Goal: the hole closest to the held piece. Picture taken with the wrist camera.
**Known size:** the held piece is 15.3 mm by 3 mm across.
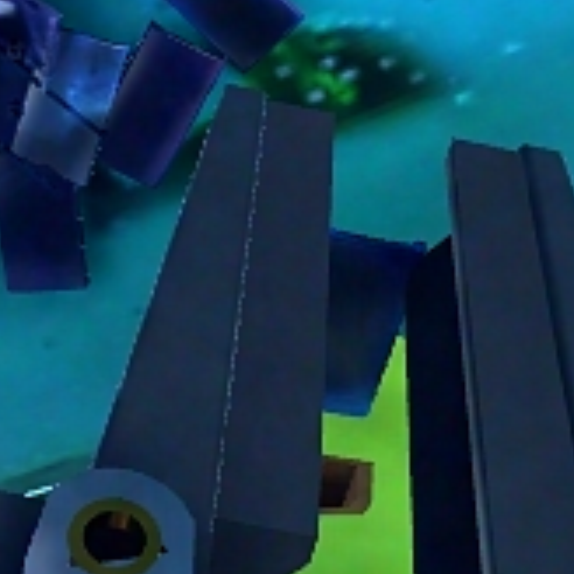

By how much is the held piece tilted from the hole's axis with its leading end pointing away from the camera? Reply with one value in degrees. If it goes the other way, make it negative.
-13
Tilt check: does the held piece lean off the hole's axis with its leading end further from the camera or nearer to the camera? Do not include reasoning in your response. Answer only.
nearer
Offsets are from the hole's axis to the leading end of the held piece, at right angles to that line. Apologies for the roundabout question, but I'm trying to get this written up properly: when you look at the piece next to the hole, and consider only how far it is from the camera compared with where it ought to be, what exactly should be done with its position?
Move it closer to the camera
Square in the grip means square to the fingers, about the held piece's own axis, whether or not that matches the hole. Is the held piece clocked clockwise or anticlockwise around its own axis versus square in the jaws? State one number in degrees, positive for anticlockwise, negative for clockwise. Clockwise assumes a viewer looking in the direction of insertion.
0
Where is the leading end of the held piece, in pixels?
(307, 403)
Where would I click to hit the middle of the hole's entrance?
(282, 478)
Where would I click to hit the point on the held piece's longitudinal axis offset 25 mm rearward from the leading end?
(355, 253)
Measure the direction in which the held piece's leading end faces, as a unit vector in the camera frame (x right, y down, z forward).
[-0.19, 0.84, 0.51]
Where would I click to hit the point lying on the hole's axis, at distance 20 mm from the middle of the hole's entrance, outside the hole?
(305, 396)
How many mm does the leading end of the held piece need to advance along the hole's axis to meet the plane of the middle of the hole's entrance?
11.9 mm
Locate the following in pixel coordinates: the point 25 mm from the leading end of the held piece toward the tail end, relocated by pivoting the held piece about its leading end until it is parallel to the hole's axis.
(341, 286)
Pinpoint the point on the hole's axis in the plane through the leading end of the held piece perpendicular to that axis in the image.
(295, 431)
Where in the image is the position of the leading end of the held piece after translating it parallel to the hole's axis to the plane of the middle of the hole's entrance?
(294, 451)
